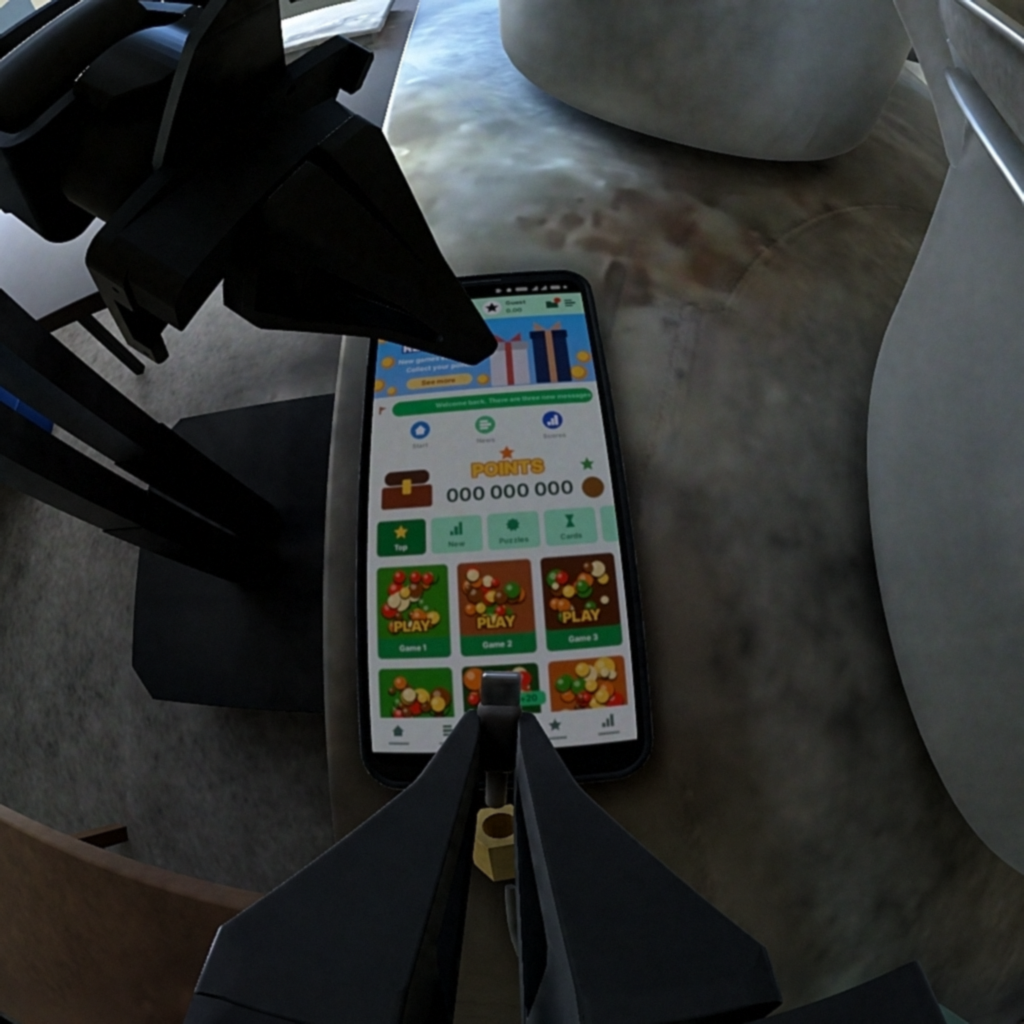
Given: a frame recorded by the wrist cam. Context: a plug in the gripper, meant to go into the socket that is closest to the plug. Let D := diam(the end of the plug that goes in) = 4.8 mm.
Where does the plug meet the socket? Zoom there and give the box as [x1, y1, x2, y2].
[400, 690, 580, 870]
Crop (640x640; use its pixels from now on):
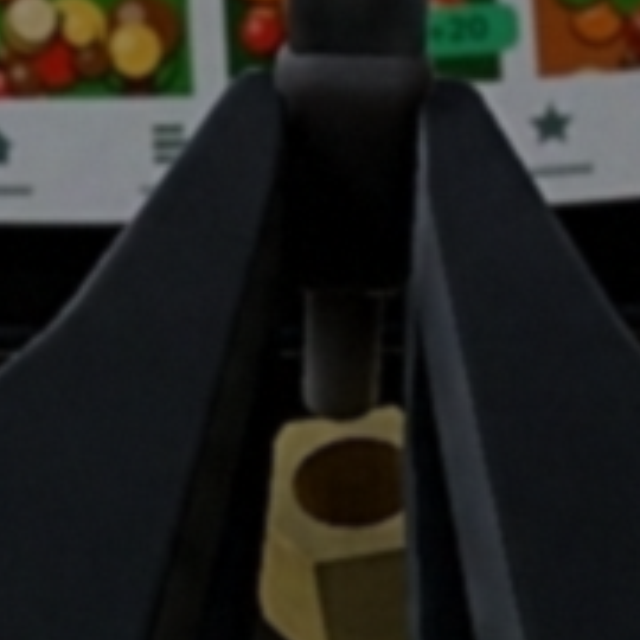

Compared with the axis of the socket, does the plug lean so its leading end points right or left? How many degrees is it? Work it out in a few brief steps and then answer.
Leading end at [340, 397]
30 mm back along its center line: [356, 40]
If it were straight, that would be at [292, 40]
The difference has a component of 63.7 px right
At about 17.49 px/mm, that's 63.7 / 17.49 = 3.6 mm
Its rear end leans asin(3.6 / 30) = 7° that way, so its leading end points left
=> Left, 7°

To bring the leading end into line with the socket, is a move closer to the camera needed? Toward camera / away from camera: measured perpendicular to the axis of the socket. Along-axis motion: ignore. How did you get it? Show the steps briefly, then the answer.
Leading end at [340, 397], socket at [355, 481]
Gap along the axis ≈ 5.8 mm
Pushed straight in, it lands at [348, 452]
Its miss has a component of 29.9 px farther from the camera
Scale that way ≈ 10.5 px/mm
Offset = 29.9 / 10.5 = 2.8 mm
=> Yes
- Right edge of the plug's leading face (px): [376, 395]
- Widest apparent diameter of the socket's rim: 129 px
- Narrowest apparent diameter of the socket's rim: 90 px
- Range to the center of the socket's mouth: 12.7 cm
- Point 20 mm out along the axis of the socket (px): [326, 272]
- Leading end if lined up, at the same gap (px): [347, 426]
